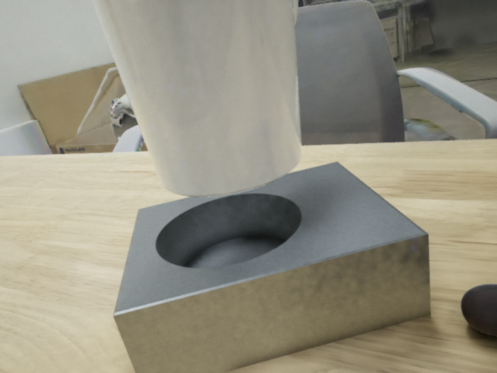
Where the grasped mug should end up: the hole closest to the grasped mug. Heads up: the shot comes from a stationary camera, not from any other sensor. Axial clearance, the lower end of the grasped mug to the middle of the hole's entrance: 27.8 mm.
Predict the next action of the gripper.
Move the grasped mug 8 mm left and 4 mm to the near side. Then slide it straight in.
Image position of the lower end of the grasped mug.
[231, 167]
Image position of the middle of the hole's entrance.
[228, 225]
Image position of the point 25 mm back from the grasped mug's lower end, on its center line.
[220, 116]
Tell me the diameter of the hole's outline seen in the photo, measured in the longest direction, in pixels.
149
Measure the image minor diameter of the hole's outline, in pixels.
67
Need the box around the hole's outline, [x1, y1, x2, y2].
[155, 193, 301, 268]
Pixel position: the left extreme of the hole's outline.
[155, 241]
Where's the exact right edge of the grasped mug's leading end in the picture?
[299, 152]
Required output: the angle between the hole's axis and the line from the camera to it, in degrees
64
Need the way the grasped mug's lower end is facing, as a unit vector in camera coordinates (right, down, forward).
[0.18, 0.90, 0.40]
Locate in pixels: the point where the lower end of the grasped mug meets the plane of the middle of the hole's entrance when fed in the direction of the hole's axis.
[242, 218]
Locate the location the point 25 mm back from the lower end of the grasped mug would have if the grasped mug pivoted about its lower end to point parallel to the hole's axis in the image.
[220, 116]
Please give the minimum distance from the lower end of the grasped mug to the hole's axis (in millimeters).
9
